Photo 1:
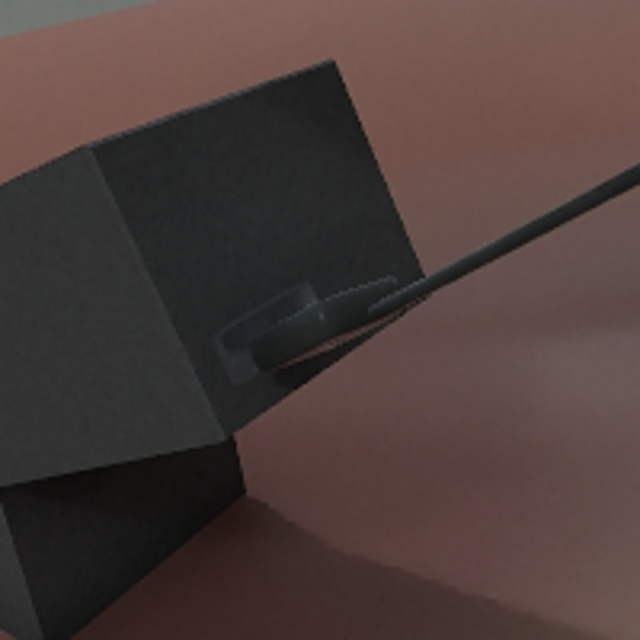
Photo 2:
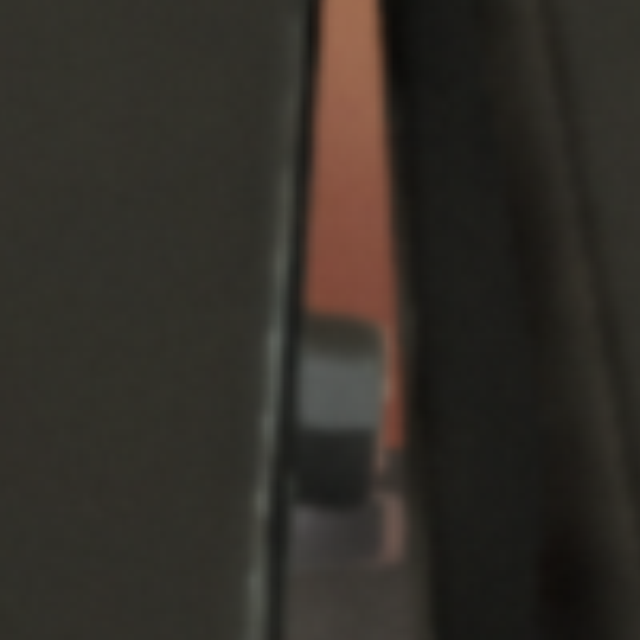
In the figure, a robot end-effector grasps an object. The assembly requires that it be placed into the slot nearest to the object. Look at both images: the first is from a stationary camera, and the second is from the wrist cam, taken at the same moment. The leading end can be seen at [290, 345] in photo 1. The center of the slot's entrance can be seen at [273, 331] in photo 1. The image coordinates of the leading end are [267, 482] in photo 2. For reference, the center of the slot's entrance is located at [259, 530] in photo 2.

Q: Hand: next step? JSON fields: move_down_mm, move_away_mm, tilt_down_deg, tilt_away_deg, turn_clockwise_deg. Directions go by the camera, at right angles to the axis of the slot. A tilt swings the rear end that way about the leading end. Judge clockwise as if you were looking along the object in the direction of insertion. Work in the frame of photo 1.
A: {"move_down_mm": -1.6, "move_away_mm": -0.1, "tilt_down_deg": 9, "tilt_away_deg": 5, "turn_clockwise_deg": -9}
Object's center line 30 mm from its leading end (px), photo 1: [533, 214]
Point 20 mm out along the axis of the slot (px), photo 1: [445, 283]
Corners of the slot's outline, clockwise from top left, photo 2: [136, 500], [386, 496], [385, 561], [127, 566]
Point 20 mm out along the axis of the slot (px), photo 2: [265, 185]
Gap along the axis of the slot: 2 mm
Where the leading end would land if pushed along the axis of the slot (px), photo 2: [266, 507]
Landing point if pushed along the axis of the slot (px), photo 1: [278, 348]
